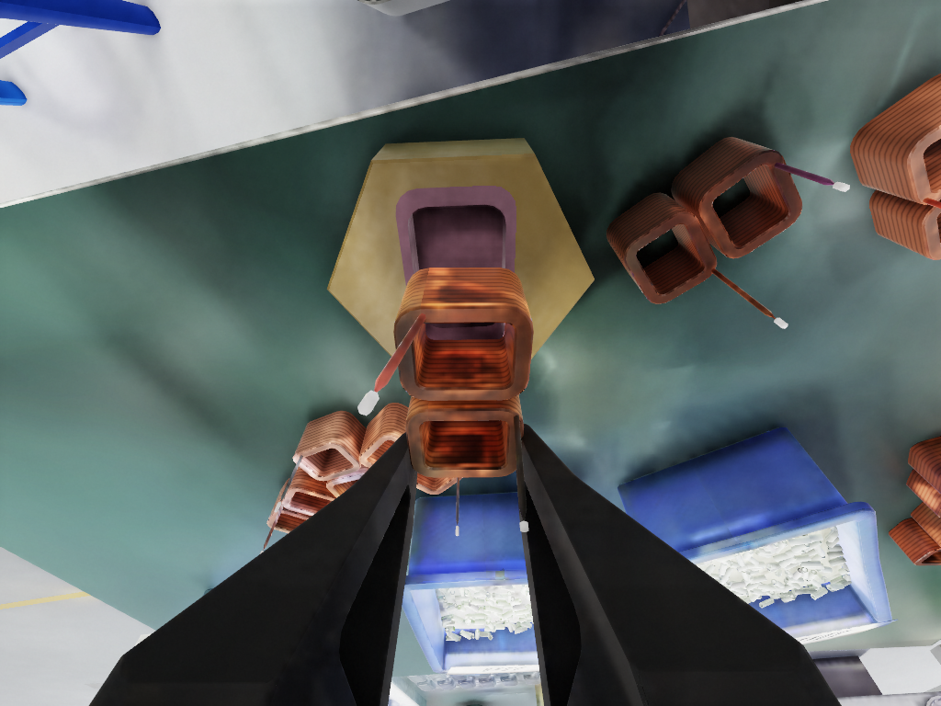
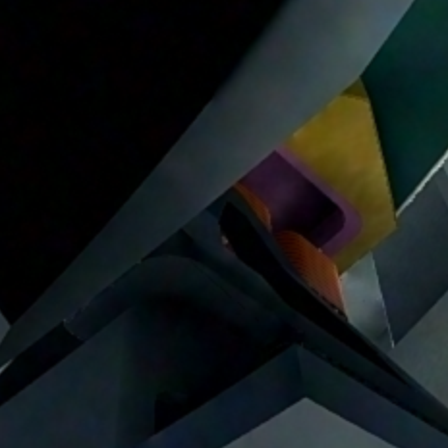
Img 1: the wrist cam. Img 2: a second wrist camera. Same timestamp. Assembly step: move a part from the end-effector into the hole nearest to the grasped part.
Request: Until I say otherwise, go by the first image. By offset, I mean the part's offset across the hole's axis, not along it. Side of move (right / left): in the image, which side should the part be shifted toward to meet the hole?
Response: Left
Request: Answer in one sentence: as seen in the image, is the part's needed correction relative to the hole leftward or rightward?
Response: Its needed correction is leftward.
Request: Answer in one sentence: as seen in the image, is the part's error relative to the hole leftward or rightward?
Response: Its error is rightward.
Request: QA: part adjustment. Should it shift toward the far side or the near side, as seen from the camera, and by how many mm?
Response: Near side, 5 mm
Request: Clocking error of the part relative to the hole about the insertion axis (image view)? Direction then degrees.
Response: CW 2 deg
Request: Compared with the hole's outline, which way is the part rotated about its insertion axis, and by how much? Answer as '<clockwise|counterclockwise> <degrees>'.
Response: clockwise 2
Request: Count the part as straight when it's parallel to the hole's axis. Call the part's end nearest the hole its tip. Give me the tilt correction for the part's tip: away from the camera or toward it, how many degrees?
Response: Toward the camera, 5°
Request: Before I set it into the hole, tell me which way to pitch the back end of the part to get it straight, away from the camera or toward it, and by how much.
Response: Away from the camera by 5°
